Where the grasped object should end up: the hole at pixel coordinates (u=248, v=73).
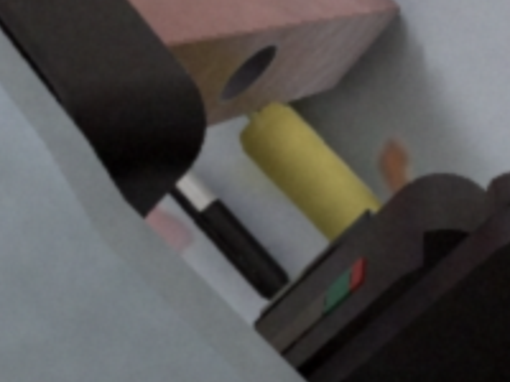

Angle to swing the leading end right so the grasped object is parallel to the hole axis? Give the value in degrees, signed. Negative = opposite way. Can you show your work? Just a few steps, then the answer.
Leading end at (256, 120)
20 mm back along its center line: (326, 191)
If it were straight, that would be at (325, 191)
The difference has a component of 0.4 px right
At about 5.1 px/mm, that's 0.4 / 5.1 = 0.1 mm
Its tail end leans asin(0.1 / 20) = 0° that way
=> 0
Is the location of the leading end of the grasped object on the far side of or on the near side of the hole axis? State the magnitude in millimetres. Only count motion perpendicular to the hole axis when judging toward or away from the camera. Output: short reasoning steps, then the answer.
Leading end at (256, 120), hole at (248, 73)
Gap along the axis ≈ 4.8 mm
Pushed straight in, it lands at (240, 103)
Its miss has a component of 15.8 px to the far side
Scale that way ≈ 1.38 px/mm
Offset = 15.8 / 1.38 = 11.4 mm
=> far side, 11.4 mm
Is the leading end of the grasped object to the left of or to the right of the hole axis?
left
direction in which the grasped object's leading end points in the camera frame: [-0.68, -0.72, 0.11]
